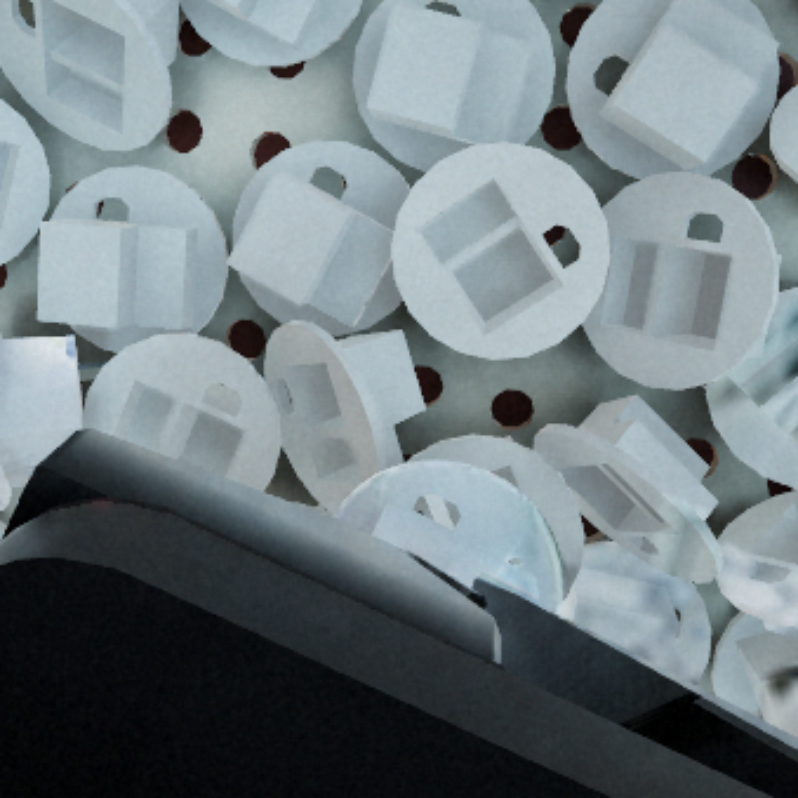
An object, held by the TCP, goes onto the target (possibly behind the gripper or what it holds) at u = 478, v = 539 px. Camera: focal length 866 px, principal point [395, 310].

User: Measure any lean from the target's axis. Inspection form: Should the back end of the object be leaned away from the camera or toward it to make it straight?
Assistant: The back end should be leaned 4° toward the camera.
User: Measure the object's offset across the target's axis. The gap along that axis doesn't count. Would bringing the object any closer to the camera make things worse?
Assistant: Yes
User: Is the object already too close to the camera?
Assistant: Yes
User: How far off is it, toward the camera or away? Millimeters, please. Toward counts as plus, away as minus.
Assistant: +2.1 mm
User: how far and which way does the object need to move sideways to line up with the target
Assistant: 5.3 mm right
